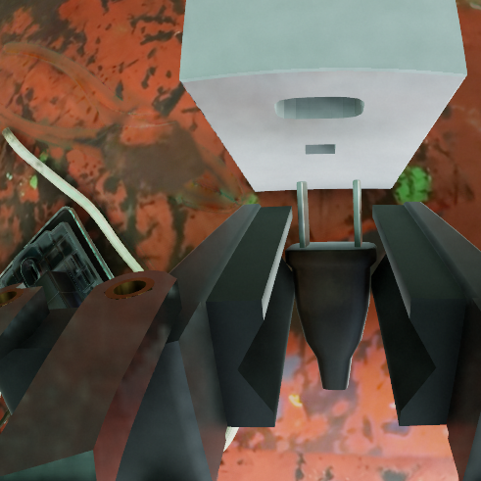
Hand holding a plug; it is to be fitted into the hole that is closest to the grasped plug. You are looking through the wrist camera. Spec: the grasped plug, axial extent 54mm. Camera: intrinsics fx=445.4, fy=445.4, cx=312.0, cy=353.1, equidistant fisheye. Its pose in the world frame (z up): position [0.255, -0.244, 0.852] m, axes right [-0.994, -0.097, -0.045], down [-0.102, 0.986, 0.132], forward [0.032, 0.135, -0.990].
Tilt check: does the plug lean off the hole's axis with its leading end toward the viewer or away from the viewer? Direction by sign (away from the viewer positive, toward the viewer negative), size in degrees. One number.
-15
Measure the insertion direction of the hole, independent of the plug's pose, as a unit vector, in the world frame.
[0.12, -0.99, 0.00]
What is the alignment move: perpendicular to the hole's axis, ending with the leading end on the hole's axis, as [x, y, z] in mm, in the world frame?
[1.8, 0.2, -4.4]
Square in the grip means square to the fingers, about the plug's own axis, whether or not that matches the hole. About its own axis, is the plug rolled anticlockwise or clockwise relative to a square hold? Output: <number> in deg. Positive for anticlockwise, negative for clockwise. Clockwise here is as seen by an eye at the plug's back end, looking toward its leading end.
8
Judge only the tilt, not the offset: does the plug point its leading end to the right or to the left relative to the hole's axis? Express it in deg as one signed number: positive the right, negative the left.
-1
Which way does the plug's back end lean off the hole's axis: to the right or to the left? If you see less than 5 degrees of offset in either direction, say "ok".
ok
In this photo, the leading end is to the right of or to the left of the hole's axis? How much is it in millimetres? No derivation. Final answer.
Right, 1.8 mm
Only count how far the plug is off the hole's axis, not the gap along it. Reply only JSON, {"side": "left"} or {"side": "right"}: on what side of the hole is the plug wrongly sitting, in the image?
{"side": "right"}
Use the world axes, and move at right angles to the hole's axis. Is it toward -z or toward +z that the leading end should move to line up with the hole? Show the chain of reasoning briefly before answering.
Move to the right ≈ -1.8 mm, along [-0.99, -0.12, -0.01]
Move away from the viewer ≈ 4.4 mm, along [0.01, 0.00, -1.00]
z: -1.8 × -0.01 + 4.4 × -1.0 = -4.4 mm
=> -z
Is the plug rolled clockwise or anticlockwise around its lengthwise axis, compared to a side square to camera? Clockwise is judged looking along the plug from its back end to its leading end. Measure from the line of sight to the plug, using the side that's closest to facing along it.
Anticlockwise
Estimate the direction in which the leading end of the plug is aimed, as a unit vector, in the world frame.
[0.12, -0.96, 0.26]
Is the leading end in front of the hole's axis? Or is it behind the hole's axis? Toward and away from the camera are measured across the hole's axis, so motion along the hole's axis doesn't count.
In front
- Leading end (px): [329, 180]
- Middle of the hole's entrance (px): [319, 108]
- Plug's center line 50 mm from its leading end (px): [335, 372]
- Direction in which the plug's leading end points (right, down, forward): [-0.04, -0.92, -0.38]
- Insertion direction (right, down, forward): [-0.02, -0.99, -0.13]
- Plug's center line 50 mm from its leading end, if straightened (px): [333, 388]
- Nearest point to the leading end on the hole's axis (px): [321, 184]
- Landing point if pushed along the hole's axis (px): [326, 101]
